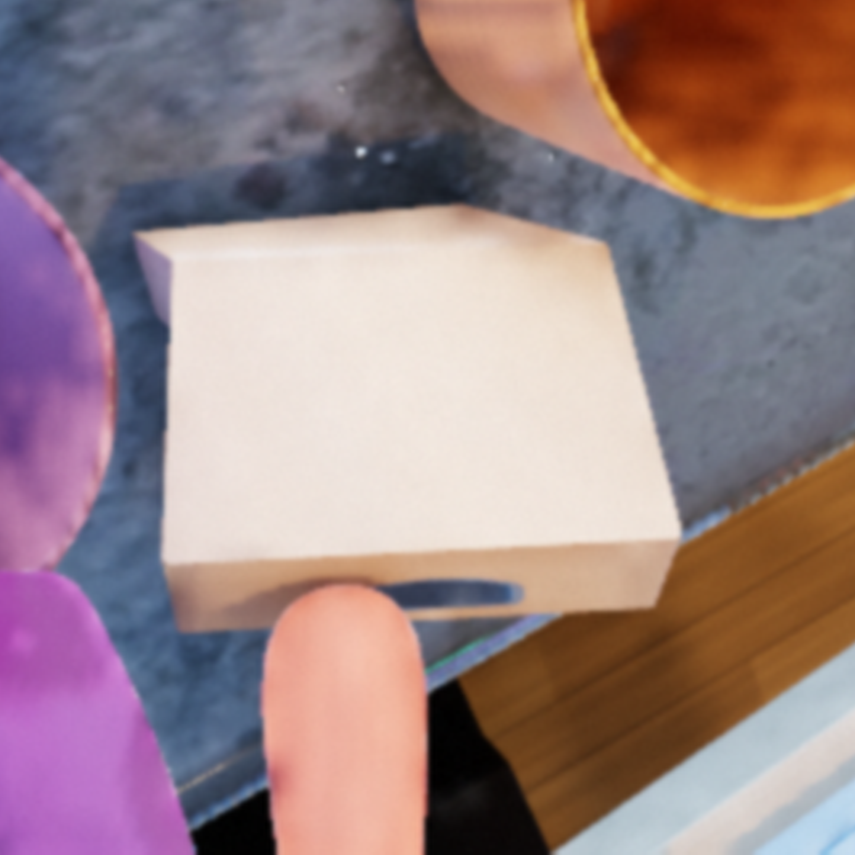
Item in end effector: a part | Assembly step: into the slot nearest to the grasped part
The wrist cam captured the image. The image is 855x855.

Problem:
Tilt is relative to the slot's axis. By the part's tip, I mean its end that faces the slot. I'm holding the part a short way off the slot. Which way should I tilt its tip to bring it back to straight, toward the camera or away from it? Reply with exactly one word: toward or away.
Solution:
toward
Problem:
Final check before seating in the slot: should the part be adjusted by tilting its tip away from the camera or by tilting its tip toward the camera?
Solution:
It should be adjusted by tilting its tip 3° toward the camera.
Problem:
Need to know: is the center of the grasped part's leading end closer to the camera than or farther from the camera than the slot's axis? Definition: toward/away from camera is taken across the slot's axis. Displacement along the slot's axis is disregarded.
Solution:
Closer
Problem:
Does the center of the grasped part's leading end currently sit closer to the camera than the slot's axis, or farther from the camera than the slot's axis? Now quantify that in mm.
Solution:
5.7 mm closer
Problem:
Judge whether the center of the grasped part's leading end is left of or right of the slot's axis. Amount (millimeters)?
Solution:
13.3 mm left
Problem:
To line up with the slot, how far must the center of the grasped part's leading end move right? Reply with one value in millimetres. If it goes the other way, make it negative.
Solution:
+13.3
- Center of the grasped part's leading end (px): (342, 592)
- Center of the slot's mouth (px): (433, 594)
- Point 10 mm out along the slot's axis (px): (441, 657)
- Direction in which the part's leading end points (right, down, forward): [-0.04, -0.71, 0.70]
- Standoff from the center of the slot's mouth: 1.4 mm
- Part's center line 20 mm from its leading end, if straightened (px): (351, 727)
